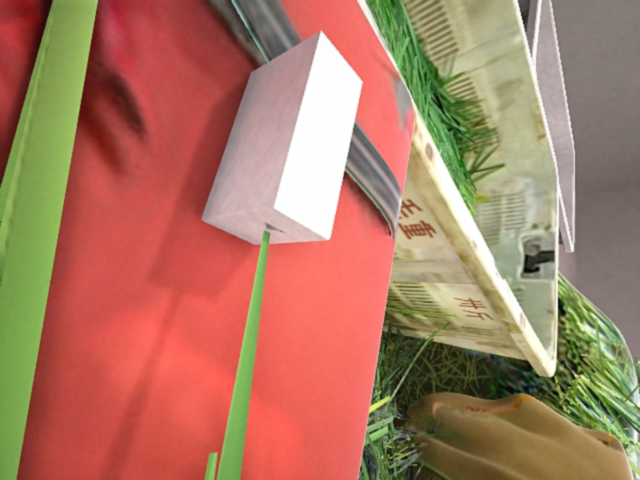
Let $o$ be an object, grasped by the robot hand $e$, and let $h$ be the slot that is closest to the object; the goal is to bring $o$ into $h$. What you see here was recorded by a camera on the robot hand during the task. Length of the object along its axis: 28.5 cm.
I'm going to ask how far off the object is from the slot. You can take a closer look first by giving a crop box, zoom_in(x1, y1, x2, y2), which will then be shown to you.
zoom_in(160, 170, 380, 390)
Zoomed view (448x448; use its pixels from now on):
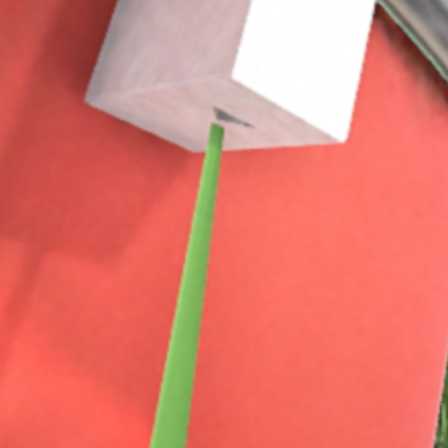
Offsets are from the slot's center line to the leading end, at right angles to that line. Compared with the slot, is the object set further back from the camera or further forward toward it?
Further forward
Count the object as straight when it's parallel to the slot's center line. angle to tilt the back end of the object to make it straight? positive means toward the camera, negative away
-6°
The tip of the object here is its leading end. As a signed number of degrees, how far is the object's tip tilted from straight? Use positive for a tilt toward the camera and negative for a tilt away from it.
-6°
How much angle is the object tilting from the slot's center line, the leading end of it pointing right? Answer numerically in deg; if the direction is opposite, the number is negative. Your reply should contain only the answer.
-5
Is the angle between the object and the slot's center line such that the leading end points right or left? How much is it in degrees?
5° left
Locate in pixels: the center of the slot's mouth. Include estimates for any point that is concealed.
(225, 117)
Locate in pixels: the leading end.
(216, 125)
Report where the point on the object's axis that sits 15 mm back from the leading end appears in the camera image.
(194, 260)
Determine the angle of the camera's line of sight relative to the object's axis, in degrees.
67
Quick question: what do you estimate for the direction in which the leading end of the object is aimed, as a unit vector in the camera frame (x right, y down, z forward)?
[0.09, -0.92, 0.38]
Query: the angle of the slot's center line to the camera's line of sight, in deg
73
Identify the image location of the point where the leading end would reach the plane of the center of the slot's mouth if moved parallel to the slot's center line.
(221, 106)
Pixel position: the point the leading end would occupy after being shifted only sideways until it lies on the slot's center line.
(220, 135)
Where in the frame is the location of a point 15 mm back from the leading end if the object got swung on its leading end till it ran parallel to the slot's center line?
(180, 260)
